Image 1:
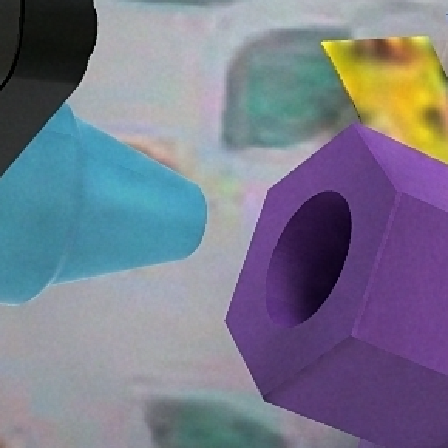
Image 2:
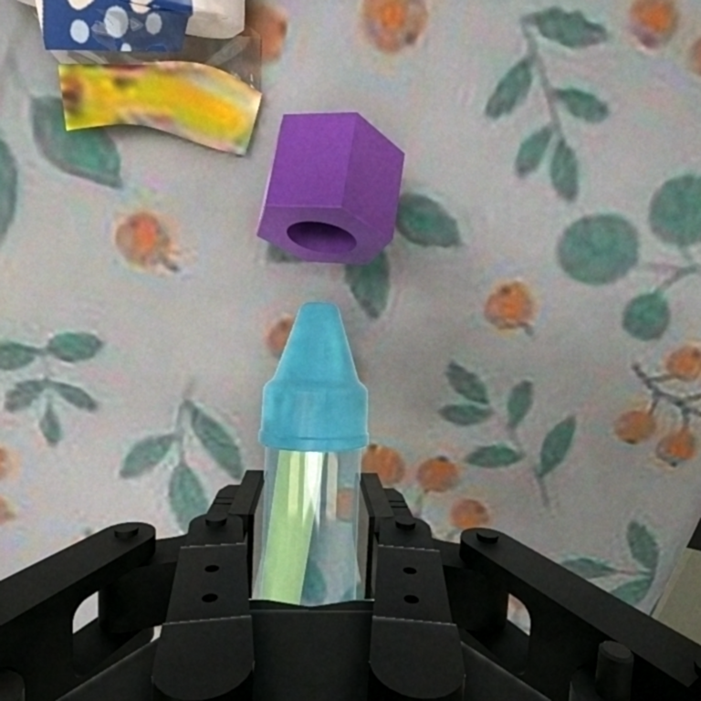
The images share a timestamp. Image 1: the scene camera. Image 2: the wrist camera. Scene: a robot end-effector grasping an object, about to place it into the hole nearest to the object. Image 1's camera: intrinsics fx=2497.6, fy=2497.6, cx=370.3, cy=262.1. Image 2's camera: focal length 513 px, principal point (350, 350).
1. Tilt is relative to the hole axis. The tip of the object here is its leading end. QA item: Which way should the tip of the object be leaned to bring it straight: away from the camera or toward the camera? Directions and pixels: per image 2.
The tip should be leaned 10° away from the camera.
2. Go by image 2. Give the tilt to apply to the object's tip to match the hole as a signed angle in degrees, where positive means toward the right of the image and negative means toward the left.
+7°
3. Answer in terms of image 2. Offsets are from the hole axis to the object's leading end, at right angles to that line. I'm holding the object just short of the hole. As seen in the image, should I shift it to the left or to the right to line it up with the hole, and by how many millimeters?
To the left, 2.8 mm
